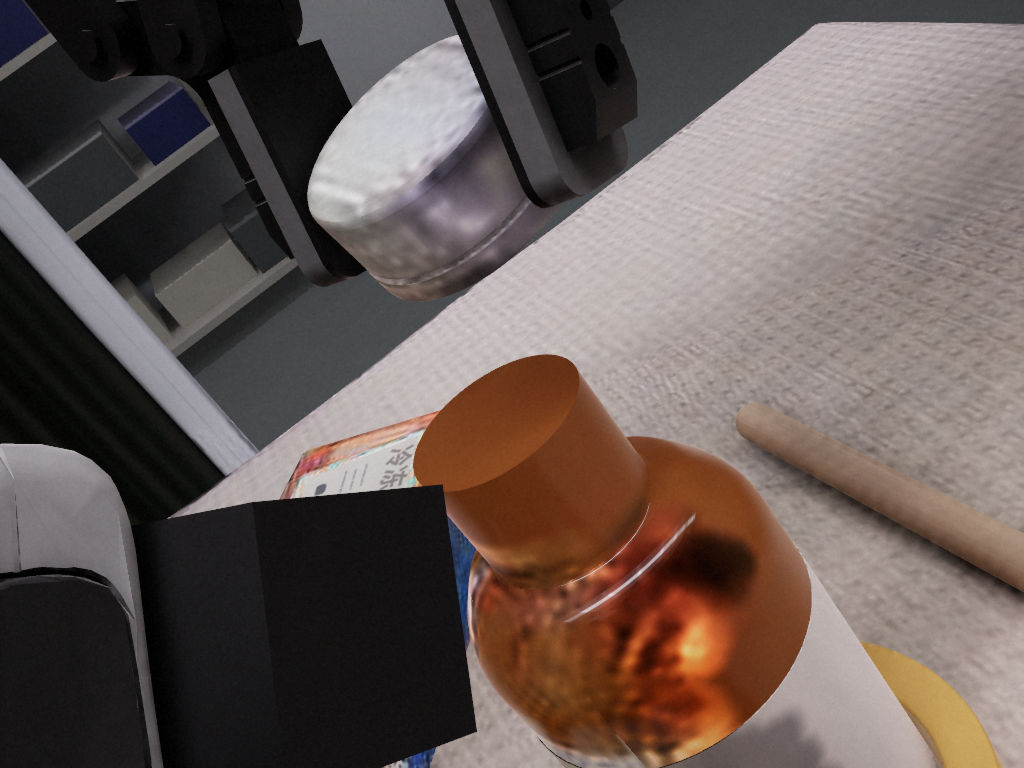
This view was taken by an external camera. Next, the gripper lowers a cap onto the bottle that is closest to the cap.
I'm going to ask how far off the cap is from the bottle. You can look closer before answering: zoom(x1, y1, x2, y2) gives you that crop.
zoom(350, 0, 980, 630)
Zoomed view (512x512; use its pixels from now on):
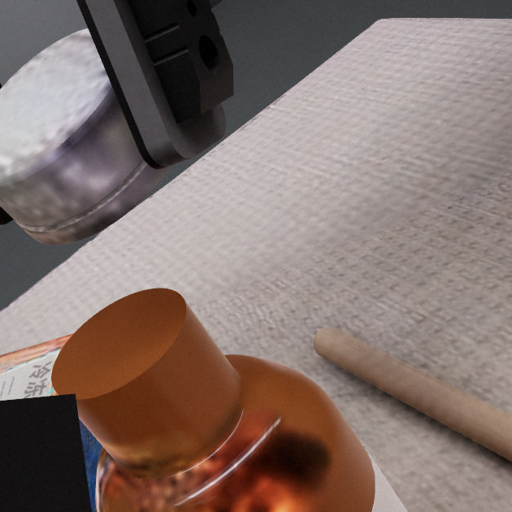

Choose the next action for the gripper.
Swing the cap's tail end 8° right and 9° away from the camera, pivoting on its bottom. Move the cap 18 mm left and 1 mm toward the camera. Then slide it straight on.
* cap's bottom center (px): (103,164)
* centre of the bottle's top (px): (117,341)
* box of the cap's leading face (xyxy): [24, 88, 189, 246]
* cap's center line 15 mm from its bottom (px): (56,112)
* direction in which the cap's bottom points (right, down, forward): [0.58, 0.56, 0.59]
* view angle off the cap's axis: 62°
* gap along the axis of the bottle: 34 mm
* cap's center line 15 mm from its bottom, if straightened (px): (62,102)
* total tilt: 12°
